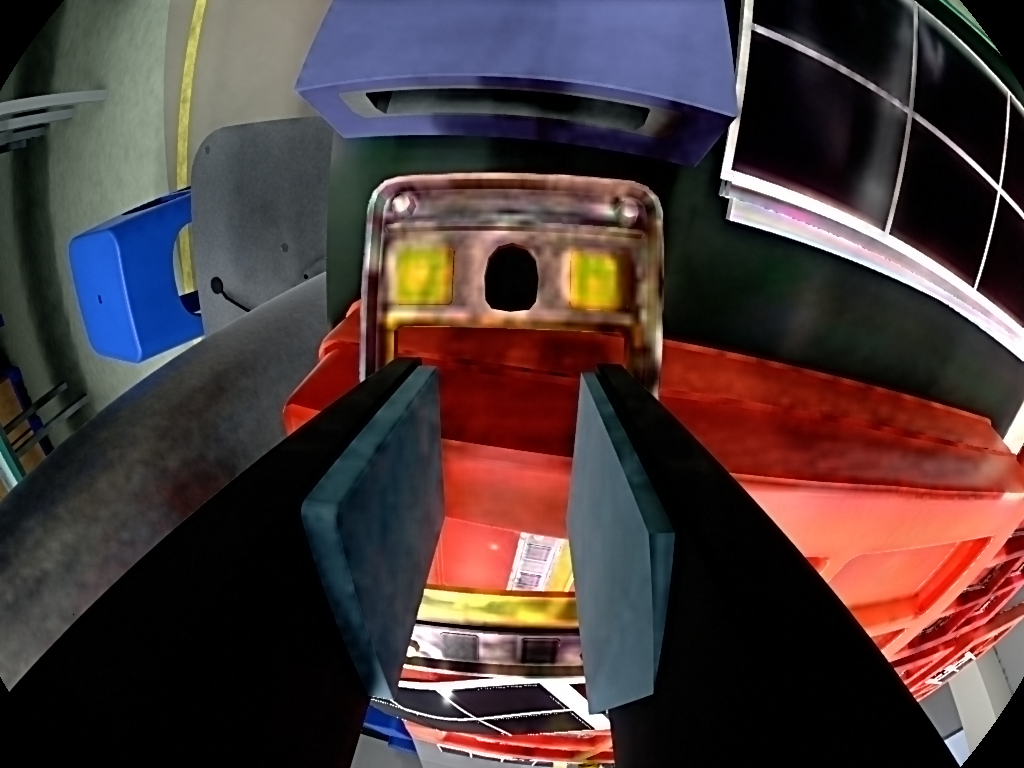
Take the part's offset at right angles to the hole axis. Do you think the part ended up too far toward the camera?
Yes
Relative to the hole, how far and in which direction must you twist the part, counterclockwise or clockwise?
Twist it 3° counterclockwise.
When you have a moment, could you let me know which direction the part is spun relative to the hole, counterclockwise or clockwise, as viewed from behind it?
Clockwise
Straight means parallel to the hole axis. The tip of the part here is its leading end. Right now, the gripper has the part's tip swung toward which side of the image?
Left
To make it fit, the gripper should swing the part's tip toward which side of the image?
Right
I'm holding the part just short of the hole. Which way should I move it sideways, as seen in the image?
Left.
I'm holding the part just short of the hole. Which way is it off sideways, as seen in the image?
Right.
